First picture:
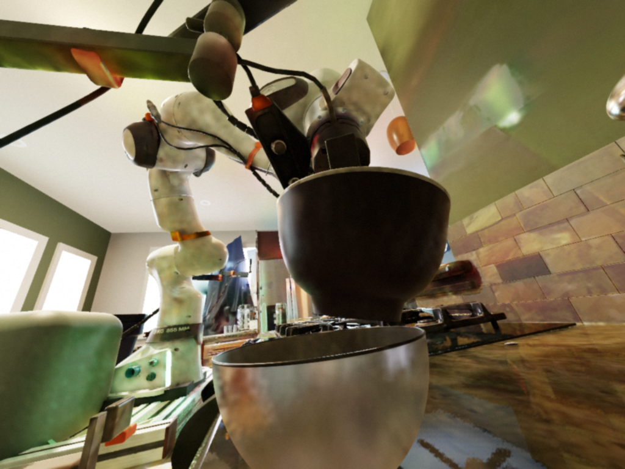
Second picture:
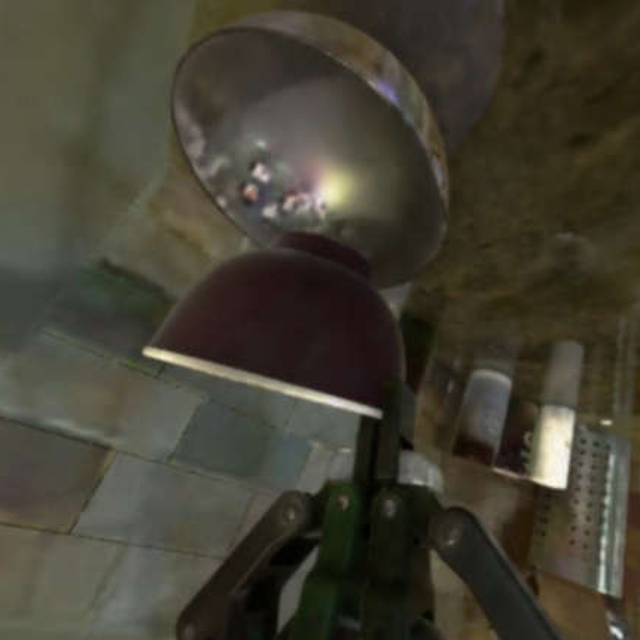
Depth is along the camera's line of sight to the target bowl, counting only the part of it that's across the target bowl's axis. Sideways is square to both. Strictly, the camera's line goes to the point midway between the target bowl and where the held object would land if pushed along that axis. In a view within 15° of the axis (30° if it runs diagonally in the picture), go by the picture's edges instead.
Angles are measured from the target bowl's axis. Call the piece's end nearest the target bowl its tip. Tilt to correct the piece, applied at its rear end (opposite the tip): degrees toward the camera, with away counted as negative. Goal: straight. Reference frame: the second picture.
8°
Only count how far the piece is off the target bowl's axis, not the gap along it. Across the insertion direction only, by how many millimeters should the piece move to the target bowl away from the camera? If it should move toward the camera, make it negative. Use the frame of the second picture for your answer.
-18.4 mm
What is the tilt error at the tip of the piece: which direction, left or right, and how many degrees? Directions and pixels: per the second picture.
Left, 8°
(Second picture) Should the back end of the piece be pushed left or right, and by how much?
Left, 8°
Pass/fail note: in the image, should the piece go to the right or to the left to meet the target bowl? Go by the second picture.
To the left
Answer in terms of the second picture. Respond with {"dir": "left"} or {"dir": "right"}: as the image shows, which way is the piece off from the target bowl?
{"dir": "right"}
